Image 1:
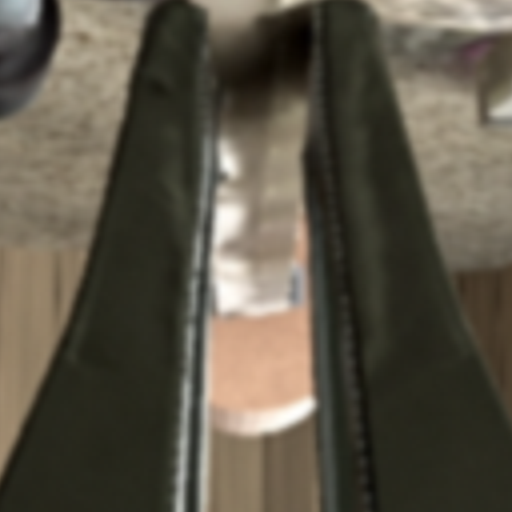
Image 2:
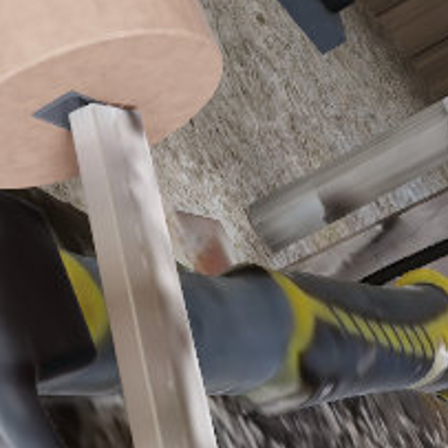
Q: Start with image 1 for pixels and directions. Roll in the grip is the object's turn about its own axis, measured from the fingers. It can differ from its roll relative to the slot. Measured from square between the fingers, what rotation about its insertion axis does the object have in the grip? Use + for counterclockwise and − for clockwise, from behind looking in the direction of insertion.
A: 7.0°
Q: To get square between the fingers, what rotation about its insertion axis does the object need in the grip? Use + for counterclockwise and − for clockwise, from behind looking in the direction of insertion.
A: -7.0°
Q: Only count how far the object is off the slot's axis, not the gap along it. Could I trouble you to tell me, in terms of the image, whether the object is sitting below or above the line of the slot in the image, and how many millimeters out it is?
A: Below, 2.8 mm
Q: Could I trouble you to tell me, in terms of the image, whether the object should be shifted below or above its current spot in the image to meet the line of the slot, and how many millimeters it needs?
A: Above, 2.8 mm
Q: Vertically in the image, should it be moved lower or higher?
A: Higher
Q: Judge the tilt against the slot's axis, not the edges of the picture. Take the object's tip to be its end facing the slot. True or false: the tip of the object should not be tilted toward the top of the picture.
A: False
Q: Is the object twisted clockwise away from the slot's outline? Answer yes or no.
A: No
